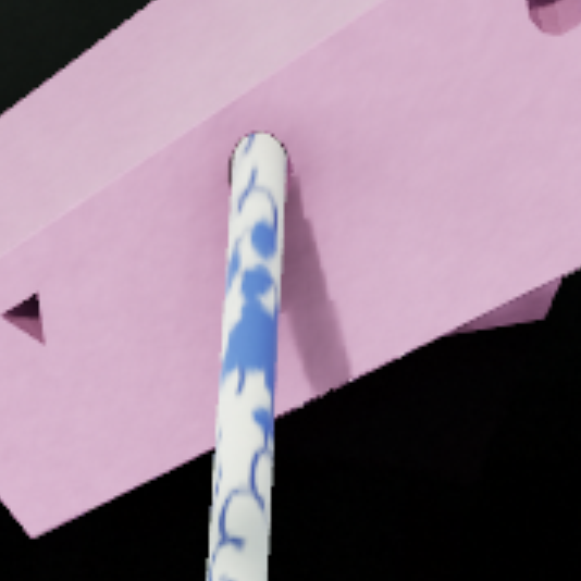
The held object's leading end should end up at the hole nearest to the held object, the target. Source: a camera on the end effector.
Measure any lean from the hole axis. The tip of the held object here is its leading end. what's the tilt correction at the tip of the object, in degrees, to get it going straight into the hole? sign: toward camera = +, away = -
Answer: -12.6°
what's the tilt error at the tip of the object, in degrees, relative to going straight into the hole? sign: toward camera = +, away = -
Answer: +12.6°
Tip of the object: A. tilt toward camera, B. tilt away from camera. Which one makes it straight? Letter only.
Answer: B
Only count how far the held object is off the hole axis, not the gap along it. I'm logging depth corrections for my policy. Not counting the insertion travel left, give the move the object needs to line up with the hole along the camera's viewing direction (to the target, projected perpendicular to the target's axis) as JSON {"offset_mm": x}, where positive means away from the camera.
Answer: {"offset_mm": 1.9}
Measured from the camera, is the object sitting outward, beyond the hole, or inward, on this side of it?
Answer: Inward
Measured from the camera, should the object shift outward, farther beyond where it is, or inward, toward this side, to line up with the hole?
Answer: Outward
